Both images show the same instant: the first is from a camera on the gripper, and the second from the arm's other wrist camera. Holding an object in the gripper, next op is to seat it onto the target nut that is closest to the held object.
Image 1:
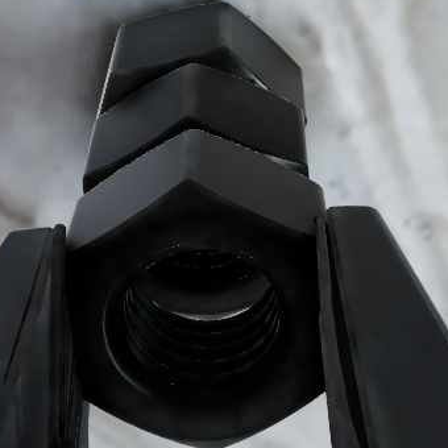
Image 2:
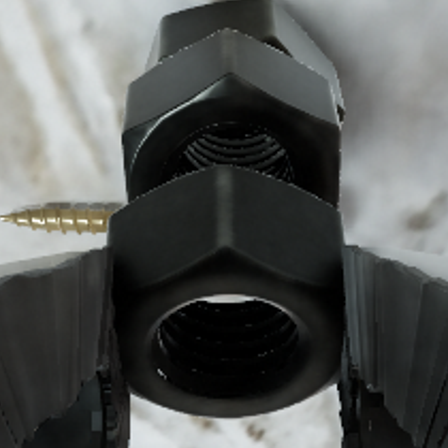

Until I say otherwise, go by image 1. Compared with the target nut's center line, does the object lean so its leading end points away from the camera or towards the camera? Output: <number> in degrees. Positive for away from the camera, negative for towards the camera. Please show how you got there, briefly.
If it were straight, the object would be seen about 39° from end-on
It's seen about 29° from end-on
Its rear end leans 39 - 29 = 10° towards the camera, so its leading end points away from the camera
So: 10

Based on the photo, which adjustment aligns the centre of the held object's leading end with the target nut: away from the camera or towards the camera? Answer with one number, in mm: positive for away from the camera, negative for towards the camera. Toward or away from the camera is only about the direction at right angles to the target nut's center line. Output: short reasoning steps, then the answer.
Image 1: leading end at [204, 251], target nut at [199, 231]
Image 2: leading end at [227, 252], target nut at [234, 191]
Let g be the gap along the axis, d the offset away from image 1's camera, and s the offset to the right in image 1
s ≈ 0.6 mm
In image 1 it looks 1.7 mm out along the axis: 0.61 g + 0.79 d = 1.7
In image 2 it looks 5.6 mm out along the axis: 0.54 g - 0.83 d - 0.12 s = 5.6
Solving: g = 6.3 mm, d = -2.7 mm
So: 2.7

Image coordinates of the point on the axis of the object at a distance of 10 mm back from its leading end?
[201, 314]

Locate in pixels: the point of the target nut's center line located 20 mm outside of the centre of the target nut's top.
[190, 393]

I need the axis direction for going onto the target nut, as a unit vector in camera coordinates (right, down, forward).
[0.03, -0.45, 0.89]

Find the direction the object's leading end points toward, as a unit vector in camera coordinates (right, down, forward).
[0.03, -0.29, 0.96]

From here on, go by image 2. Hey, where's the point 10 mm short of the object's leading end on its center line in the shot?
[228, 333]

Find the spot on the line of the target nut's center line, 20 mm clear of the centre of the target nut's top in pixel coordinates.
[241, 323]

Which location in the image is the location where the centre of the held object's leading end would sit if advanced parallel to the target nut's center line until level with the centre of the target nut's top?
[225, 214]

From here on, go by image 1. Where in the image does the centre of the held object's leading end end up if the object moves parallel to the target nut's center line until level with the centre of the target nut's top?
[206, 207]

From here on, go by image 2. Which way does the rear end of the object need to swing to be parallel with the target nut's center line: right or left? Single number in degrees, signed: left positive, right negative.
-1

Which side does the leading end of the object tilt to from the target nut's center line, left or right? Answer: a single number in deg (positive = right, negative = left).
1

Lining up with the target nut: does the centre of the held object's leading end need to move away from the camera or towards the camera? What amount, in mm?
towards, 2.6 mm

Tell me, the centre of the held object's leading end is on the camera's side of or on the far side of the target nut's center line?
far side
